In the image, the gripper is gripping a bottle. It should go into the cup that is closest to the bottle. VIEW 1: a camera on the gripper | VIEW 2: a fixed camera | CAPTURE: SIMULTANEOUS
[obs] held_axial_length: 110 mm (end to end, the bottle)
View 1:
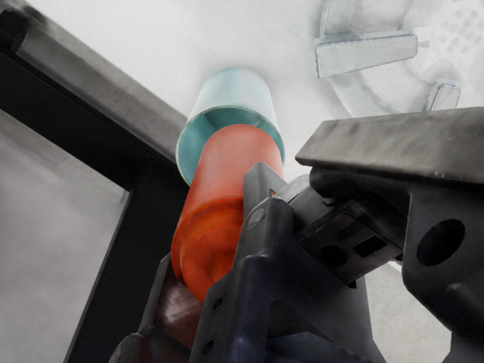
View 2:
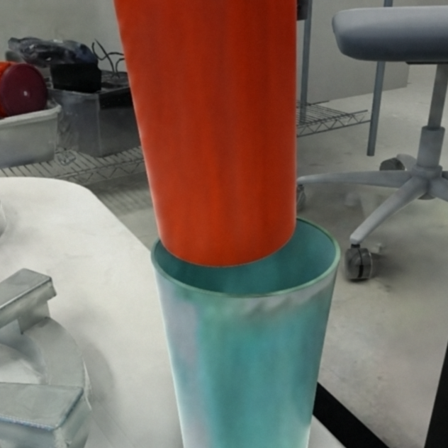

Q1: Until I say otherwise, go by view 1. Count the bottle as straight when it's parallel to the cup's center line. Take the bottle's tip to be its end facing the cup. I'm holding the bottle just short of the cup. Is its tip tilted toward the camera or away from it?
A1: Away from the camera.
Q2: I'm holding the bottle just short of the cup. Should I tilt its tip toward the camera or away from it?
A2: Toward the camera.
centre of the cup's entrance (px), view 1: (230, 157)
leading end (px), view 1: (240, 162)
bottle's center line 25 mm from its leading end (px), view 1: (239, 182)
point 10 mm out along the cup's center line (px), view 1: (229, 168)
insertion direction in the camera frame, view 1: [0.02, -0.49, 0.87]
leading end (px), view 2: (227, 227)
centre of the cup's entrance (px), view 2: (244, 246)
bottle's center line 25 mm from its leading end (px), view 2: (218, 133)
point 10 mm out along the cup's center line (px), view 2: (244, 209)
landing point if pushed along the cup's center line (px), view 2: (227, 243)
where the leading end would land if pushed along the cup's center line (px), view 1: (240, 157)
